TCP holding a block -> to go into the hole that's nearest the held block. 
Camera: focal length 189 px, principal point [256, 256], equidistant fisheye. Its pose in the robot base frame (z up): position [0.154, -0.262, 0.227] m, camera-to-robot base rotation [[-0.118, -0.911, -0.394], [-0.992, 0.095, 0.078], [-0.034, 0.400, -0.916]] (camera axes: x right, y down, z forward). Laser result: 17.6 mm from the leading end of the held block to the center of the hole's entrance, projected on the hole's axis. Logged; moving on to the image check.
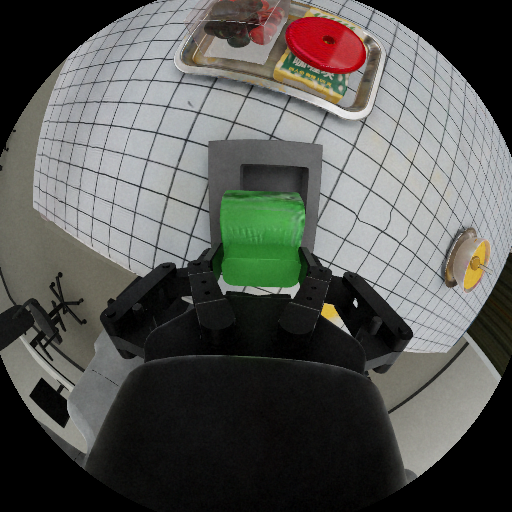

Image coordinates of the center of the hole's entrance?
[273, 198]
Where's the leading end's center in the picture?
[260, 222]
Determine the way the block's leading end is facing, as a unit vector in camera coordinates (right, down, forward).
[0.04, -0.60, 0.80]
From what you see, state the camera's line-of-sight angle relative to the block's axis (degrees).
27
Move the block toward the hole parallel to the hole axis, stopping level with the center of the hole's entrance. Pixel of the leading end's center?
[261, 218]
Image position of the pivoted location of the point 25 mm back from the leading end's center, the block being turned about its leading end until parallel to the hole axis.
[260, 229]
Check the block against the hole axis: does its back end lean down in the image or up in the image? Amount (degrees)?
13° down
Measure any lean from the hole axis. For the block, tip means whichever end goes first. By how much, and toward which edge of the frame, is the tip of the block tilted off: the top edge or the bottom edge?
13° toward the top edge
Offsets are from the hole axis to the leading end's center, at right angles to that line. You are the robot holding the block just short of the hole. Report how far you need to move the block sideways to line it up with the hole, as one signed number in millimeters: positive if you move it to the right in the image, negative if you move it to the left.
+13 mm
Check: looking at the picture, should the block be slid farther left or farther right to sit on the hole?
Farther right
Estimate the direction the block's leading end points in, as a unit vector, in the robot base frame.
[0.22, -0.03, -0.97]
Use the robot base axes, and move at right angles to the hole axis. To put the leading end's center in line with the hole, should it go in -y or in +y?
-y
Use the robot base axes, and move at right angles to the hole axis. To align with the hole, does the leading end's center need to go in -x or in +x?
+x
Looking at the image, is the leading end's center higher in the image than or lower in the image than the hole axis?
lower
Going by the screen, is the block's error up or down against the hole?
The error is down on the screen.
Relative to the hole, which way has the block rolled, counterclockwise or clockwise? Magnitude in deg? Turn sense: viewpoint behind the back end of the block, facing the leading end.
0°
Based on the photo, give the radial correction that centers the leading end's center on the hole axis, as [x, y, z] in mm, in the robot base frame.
[19.7, -14.9, 0.0]
